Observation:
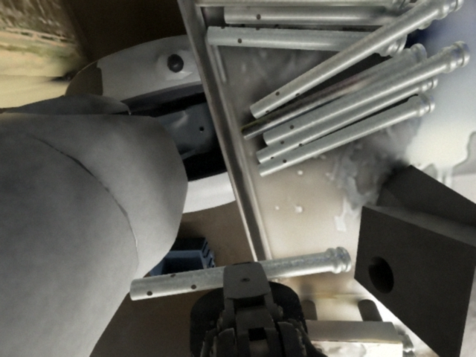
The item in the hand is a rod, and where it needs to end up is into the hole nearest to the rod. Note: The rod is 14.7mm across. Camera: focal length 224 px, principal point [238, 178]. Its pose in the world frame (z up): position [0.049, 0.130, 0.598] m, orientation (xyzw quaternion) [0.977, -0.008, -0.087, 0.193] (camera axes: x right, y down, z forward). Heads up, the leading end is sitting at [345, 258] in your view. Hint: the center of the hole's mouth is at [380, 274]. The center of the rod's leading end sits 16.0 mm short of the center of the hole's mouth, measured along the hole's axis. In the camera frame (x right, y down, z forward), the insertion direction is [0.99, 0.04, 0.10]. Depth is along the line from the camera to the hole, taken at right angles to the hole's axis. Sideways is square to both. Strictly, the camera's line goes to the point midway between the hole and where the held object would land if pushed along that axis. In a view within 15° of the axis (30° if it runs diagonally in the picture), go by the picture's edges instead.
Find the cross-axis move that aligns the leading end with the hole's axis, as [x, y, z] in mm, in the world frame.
[2.4, -1.9, 10.5]
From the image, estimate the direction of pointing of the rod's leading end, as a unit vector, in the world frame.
[0.96, 0.03, -0.27]
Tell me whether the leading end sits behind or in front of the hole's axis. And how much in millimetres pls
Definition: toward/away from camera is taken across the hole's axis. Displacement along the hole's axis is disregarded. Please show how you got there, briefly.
Leading end at [345, 258], hole at [380, 274]
Gap along the axis ≈ 16.0 mm
Pushed straight in, it lands at [369, 258]
Its miss has a component of 7.3 px away from the viewer
Scale that way ≈ 1.12 px/mm
Offset = 7.3 / 1.12 = 6.5 mm
Answer: behind, 6.5 mm
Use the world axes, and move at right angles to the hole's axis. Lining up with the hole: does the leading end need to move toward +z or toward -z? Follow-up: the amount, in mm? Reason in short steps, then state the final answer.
Move toward the bottom of the picture ≈ 8.8 mm, along [0.08, -0.73, 0.68]
Move away from the viewer ≈ -6.6 mm, along [-0.26, -0.68, -0.69]
z: 8.8 × 0.68 + -6.6 × -0.69 = 10.5 mm
Answer: +z, 10.5 mm
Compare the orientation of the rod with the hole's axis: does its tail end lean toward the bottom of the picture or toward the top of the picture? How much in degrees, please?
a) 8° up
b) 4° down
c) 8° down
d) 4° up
c
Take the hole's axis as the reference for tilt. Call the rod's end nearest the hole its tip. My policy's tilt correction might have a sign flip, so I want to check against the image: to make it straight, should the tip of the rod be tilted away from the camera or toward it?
The tip should be tilted away from the camera.
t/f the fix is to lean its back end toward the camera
true
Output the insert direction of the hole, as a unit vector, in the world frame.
[0.96, -0.13, -0.24]
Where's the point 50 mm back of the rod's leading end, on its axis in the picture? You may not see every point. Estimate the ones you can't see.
[265, 270]
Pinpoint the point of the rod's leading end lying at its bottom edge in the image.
[349, 271]
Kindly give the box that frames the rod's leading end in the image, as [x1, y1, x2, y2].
[339, 246, 352, 271]
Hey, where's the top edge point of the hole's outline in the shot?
[376, 256]
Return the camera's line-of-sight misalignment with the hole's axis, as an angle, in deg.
54°
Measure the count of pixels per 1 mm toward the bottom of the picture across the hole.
1.9
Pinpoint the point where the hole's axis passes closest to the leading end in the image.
[354, 274]
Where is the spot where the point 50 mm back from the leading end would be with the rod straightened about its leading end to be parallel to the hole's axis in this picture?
[265, 258]
